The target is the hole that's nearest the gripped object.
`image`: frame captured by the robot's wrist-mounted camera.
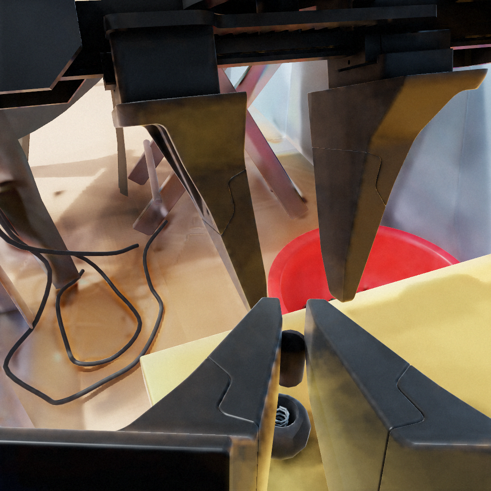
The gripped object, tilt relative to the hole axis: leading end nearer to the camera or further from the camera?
nearer
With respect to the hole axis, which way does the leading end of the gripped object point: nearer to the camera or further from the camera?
nearer
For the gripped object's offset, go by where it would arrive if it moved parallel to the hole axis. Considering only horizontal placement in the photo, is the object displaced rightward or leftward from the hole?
It's displaced rightward.
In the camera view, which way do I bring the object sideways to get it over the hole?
To the left
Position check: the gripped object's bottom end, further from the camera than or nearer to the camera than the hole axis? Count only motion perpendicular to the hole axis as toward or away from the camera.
nearer
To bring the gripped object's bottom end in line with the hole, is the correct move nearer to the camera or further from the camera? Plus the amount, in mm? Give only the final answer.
further, 2.4 mm
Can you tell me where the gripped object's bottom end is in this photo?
(287, 375)
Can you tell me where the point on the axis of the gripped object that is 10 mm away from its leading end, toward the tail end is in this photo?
(290, 347)
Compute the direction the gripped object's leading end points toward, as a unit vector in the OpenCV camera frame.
[-0.01, 0.82, 0.57]
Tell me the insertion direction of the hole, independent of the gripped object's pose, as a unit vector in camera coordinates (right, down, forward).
[-0.01, 0.78, 0.62]
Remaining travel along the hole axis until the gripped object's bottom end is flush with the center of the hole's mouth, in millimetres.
19.6 mm
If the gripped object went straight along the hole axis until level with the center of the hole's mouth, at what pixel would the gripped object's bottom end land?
(283, 419)
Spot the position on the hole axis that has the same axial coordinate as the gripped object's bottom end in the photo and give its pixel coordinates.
(285, 367)
